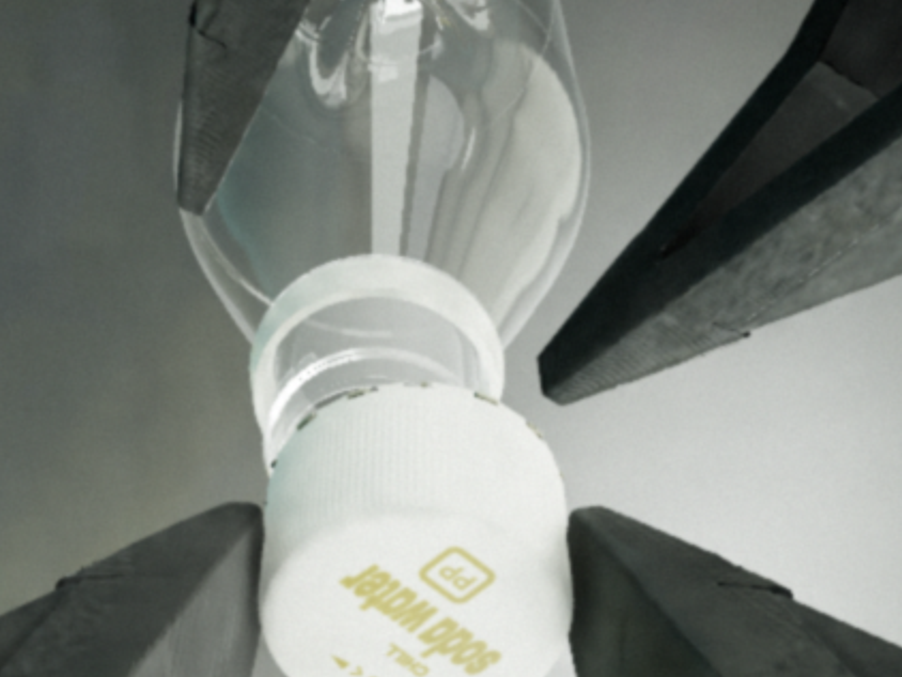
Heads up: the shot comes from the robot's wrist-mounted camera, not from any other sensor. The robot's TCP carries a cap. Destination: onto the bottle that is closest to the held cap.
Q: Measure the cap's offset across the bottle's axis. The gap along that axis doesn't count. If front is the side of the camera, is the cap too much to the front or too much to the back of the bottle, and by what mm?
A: Too much to the front, 9.3 mm.

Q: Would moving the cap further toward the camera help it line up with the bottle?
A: No

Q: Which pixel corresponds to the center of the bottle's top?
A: (374, 468)

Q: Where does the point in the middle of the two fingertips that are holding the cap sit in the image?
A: (415, 519)

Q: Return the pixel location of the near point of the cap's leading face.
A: (417, 378)

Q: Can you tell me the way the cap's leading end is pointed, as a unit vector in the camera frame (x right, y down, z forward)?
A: [0.01, -0.62, 0.78]

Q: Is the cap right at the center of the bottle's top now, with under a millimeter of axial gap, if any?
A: no

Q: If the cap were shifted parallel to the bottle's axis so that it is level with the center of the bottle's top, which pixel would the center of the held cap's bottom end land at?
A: (414, 399)
